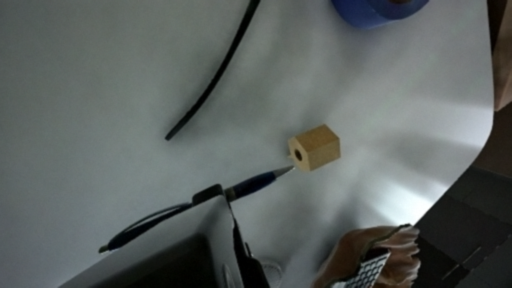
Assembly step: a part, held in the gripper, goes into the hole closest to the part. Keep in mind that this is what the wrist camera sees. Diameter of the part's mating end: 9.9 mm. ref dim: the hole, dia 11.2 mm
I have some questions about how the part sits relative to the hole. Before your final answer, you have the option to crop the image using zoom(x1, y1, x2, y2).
zoom(220, 100, 320, 200)
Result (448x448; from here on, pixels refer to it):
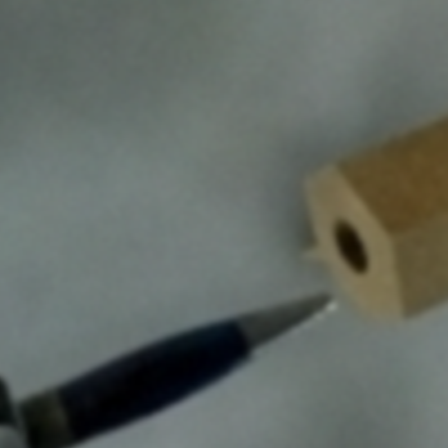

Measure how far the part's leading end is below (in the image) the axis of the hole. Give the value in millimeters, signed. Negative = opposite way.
7.6

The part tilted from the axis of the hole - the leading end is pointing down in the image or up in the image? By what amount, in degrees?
Down, 1.4°
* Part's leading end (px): [331, 299]
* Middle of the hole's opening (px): [349, 245]
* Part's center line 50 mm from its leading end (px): [74, 407]
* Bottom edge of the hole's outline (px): [363, 273]
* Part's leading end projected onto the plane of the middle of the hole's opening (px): [364, 284]
